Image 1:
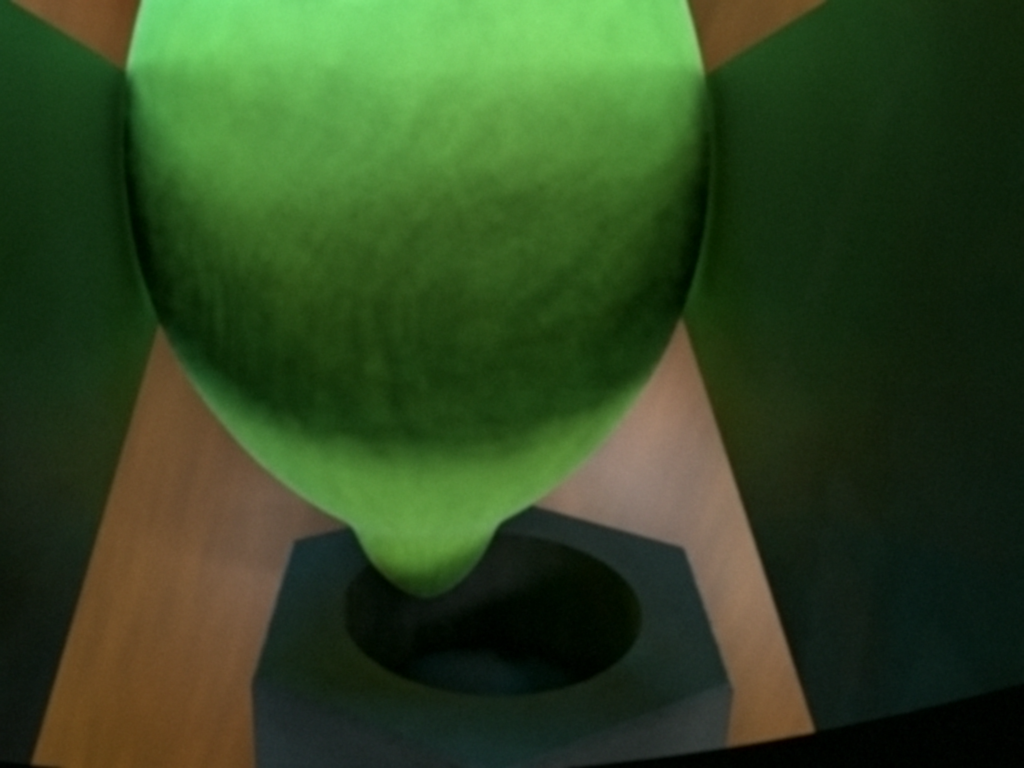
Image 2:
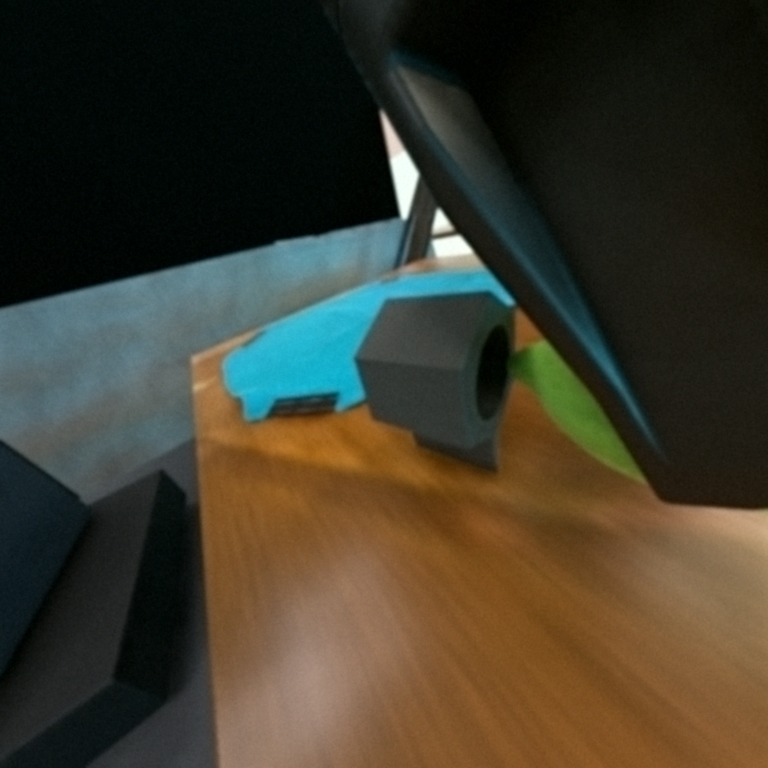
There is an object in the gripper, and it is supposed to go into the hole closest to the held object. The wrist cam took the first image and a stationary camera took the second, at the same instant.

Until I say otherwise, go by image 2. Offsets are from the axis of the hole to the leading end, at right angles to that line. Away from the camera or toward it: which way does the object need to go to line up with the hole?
toward
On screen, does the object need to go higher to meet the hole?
No
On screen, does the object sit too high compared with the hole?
Yes
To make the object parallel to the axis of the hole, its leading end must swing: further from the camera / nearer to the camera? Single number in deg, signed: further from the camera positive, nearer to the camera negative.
2.7
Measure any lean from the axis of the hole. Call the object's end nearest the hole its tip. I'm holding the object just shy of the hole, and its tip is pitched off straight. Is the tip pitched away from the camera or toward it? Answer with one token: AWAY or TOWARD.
TOWARD
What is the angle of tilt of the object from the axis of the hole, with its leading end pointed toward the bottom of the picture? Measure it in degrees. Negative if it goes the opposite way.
-1.8
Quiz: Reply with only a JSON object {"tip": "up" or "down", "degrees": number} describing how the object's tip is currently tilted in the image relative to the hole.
{"tip": "up", "degrees": 1.8}
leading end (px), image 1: [426, 593]
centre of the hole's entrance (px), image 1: [492, 604]
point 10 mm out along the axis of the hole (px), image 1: [496, 510]
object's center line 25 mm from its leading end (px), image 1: [422, 336]
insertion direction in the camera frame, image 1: [-0.04, 0.93, 0.36]
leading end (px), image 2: [506, 362]
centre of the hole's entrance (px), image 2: [494, 373]
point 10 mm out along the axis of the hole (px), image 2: [533, 378]
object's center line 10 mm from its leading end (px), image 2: [545, 367]
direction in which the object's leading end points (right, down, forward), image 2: [-0.79, -0.17, 0.59]
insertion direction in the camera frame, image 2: [-0.76, -0.14, 0.63]
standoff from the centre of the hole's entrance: 1.5 mm
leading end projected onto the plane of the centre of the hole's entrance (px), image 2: [501, 362]
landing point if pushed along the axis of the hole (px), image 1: [426, 606]
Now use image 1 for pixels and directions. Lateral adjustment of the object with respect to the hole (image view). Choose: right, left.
Right
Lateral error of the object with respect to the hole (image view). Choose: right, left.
Left
